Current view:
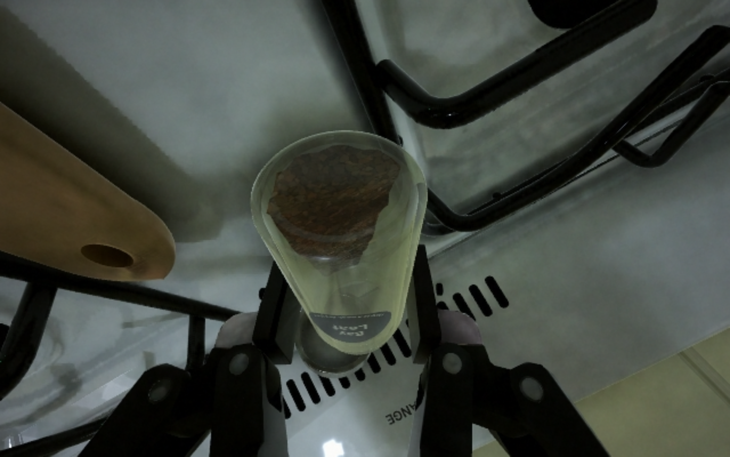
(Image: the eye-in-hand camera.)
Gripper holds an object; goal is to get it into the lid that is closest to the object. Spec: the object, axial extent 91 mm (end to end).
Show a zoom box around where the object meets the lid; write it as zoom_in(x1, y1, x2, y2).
zoom_in(220, 117, 560, 457)
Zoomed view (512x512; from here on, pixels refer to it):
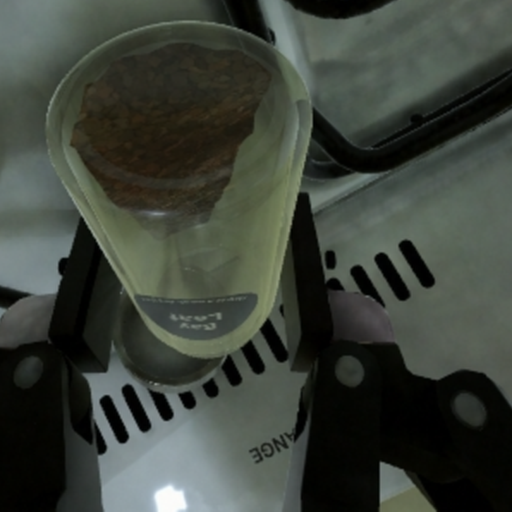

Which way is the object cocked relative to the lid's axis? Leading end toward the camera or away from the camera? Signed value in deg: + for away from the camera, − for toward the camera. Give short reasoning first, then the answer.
If it were straight, the object would be seen about 20° from end-on
It's seen about 19° from end-on
Its tail end leans 20 - 19 = 1° toward the camera, so its leading end points away from the camera
Answer: +1

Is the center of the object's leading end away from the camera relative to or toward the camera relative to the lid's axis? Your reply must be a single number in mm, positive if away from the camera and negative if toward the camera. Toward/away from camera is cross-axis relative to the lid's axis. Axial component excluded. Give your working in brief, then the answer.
Leading end at [208, 296], lid at [173, 318]
Gap along the axis ≈ 17.0 mm
Pushed straight in, it lands at [206, 313]
Its miss has a component of 4.5 px away from the camera
Scale that way ≈ 2.82 px/mm
Offset = 4.5 / 2.82 = 1.6 mm
Answer: +1.6

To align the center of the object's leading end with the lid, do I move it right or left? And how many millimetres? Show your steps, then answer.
Leading end at [208, 296], lid at [173, 318]
Gap along the axis ≈ 17.0 mm
Pushed straight in, it lands at [206, 313]
Its miss has a component of 33.0 px right
Scale that way ≈ 2.81 px/mm
Offset = 33.0 / 2.81 = 11.7 mm
Answer: 11.7 mm left

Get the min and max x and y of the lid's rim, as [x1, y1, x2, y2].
[118, 267, 227, 378]

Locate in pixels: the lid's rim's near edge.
[172, 378]

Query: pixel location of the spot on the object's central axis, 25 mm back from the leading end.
[203, 266]

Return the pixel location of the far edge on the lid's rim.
[174, 267]

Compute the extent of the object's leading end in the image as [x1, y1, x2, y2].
[150, 243, 266, 358]

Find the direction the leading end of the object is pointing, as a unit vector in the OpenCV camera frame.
[0.04, 0.58, 0.81]

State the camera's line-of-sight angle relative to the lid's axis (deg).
18

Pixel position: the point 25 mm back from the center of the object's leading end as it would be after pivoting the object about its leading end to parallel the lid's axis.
[210, 264]

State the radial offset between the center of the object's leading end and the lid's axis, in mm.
11.9
